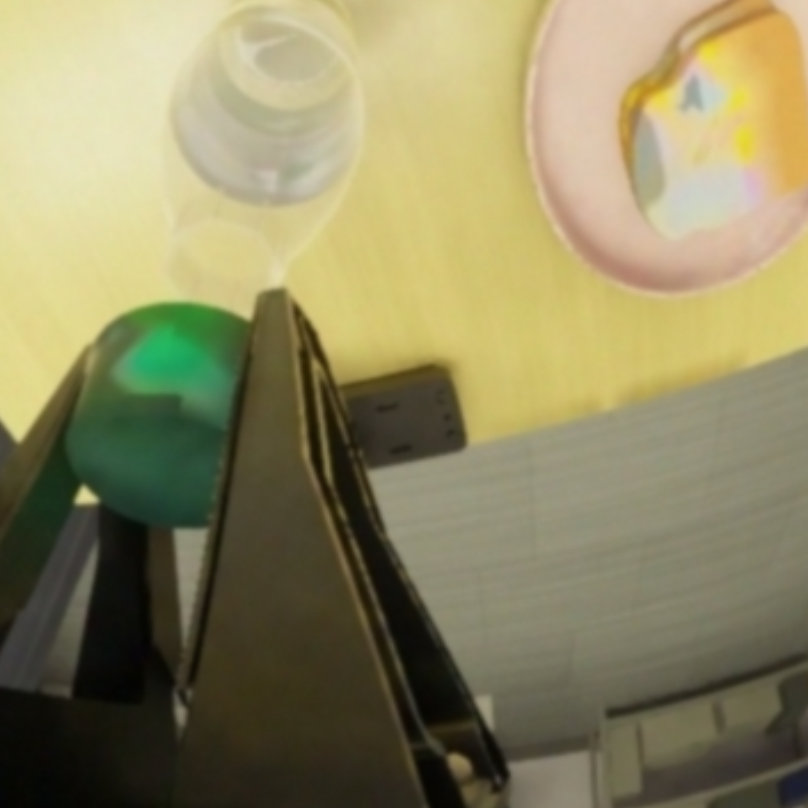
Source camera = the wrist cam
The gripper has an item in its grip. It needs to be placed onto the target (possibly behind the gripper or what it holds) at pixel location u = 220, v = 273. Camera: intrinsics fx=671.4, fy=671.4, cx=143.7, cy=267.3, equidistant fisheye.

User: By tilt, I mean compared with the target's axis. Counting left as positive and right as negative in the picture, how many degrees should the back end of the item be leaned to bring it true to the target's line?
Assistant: 5.1°
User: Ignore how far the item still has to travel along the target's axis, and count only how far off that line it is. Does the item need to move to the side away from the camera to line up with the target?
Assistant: Yes
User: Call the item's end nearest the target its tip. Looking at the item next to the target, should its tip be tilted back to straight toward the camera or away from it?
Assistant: Its tip should be tilted back away from the camera.
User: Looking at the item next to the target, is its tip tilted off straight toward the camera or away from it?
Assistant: Its tip is tilted off toward the camera.
